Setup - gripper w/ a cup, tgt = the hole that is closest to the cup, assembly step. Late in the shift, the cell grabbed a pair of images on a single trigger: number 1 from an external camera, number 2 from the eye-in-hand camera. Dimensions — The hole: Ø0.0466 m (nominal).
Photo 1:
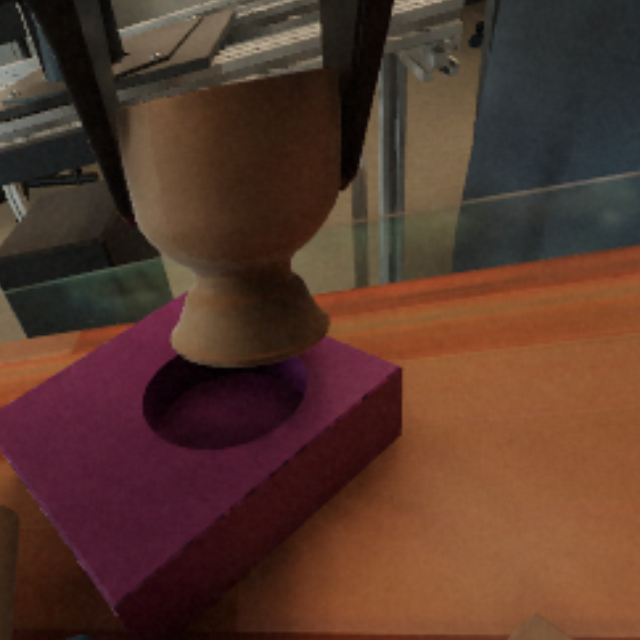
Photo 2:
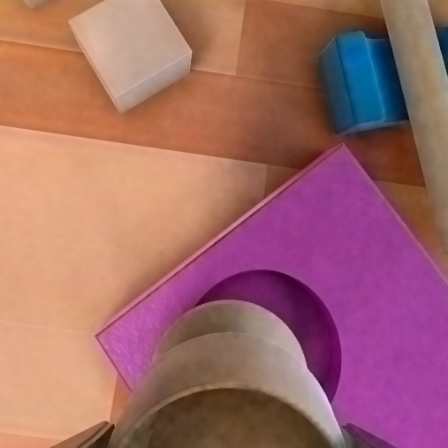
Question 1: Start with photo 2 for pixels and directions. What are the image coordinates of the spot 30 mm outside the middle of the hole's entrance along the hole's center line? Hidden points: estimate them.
[276, 378]

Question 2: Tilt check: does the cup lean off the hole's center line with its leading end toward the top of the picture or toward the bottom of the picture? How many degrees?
12 deg up

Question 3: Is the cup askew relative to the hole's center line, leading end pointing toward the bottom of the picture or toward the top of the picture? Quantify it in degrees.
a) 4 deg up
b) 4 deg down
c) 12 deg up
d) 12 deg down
c

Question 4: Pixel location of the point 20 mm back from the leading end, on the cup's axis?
[227, 416]

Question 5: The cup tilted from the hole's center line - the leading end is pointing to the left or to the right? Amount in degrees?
5 deg right

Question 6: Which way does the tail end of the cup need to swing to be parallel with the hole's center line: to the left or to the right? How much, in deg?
5 deg right

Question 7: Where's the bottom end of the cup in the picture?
[228, 378]

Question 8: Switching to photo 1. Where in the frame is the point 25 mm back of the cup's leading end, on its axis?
[238, 239]

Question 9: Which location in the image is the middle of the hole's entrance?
[221, 387]

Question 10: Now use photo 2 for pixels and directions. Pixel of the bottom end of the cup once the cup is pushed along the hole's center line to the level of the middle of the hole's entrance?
[224, 368]

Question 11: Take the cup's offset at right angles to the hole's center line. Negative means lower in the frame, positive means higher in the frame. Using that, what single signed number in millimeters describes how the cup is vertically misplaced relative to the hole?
-3 mm

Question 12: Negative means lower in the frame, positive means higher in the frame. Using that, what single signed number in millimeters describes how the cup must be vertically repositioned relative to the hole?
+3 mm

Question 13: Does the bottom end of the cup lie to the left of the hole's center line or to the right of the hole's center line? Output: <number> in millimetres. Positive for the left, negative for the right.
10

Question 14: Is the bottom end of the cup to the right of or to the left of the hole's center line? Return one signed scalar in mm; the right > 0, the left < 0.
-10

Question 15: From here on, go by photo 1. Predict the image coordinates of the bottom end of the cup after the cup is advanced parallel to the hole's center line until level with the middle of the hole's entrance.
[257, 373]

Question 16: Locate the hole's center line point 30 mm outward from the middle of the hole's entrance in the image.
[197, 296]

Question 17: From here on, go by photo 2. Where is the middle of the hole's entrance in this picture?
[260, 356]

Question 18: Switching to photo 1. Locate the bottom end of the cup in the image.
[248, 334]

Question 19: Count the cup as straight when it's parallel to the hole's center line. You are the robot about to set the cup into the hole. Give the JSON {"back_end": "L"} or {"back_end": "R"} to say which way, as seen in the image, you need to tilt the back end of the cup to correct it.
{"back_end": "L"}

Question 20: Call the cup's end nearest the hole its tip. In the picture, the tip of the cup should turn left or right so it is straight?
right
